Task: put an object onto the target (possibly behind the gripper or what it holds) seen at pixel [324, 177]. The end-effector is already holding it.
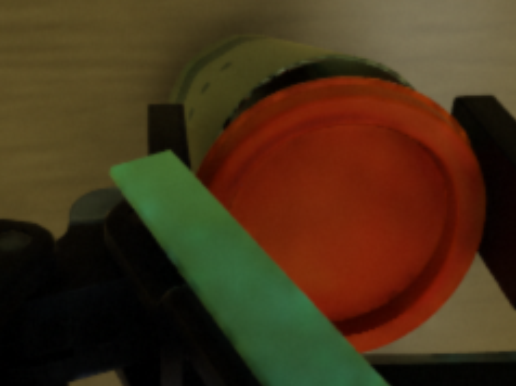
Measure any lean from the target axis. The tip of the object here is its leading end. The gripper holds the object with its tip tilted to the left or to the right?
The tip is tilted to the right.
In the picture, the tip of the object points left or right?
right
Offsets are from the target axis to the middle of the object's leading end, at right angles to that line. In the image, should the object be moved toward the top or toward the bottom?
Top
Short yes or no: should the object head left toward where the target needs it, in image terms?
No
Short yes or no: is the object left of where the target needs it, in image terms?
Yes
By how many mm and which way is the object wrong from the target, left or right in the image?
1.4 mm left
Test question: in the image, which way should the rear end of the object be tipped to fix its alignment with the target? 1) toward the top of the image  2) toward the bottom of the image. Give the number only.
1
